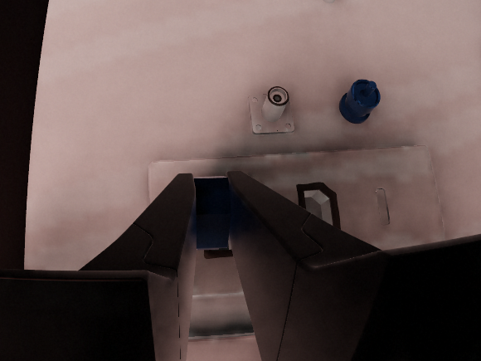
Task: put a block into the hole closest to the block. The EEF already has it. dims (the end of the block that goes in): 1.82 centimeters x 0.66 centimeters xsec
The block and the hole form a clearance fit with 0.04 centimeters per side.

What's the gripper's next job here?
Tilt the block's back end 4° toward the bottom of the picture, pivoting on its bottom. Move the block 5.4 mm right and 2.2 mm toward the top of the picture. Then guide it straight in.
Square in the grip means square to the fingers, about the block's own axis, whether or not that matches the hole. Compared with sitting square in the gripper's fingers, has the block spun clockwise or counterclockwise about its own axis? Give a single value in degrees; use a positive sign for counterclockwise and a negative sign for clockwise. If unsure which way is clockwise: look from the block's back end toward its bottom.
-1
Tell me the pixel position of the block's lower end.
(206, 221)
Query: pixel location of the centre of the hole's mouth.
(219, 223)
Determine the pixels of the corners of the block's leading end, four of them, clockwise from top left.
(195, 193), (215, 193), (218, 249), (196, 250)
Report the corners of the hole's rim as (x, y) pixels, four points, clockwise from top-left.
(207, 197), (228, 195), (232, 249), (210, 251)
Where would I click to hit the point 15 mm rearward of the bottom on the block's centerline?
(209, 207)
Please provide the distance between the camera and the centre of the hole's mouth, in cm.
14.5 cm
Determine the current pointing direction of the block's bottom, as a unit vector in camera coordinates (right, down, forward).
[0.05, 0.42, 0.91]
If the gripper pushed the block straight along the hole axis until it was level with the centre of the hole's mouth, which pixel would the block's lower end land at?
(204, 229)
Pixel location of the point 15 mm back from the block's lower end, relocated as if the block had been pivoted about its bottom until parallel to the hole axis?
(209, 211)
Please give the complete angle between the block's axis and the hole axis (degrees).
4
